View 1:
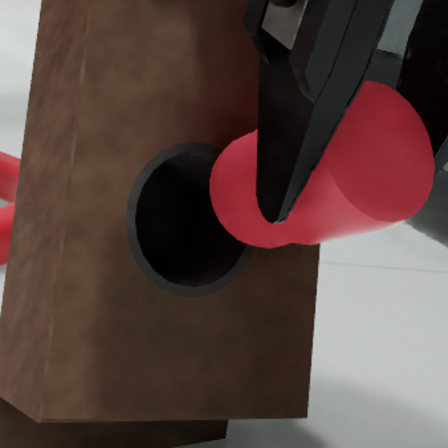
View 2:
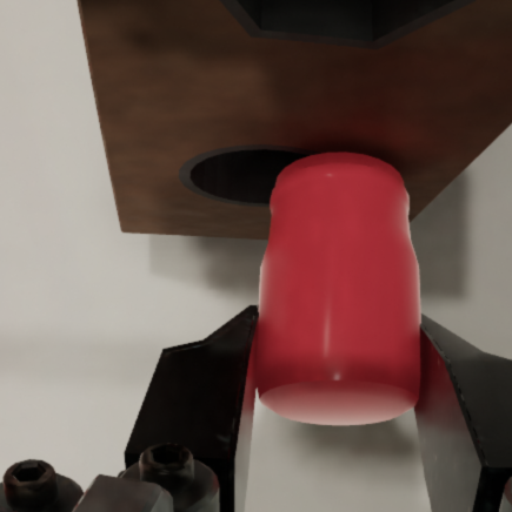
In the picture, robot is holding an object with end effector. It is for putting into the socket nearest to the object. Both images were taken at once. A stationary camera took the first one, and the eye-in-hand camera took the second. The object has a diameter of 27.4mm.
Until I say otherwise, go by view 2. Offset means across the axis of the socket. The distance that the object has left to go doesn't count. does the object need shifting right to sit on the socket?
no
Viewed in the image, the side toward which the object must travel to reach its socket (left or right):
Left
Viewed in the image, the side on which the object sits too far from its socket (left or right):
Right
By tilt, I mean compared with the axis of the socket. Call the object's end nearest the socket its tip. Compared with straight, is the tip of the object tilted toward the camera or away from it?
The tip is tilted 10° away from the camera.
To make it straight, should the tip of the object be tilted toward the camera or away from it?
The tip should be tilted 10° toward the camera.
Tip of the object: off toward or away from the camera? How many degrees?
Away, 10°
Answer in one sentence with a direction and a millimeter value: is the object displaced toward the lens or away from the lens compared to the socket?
It is displaced 5.0 mm toward the lens.
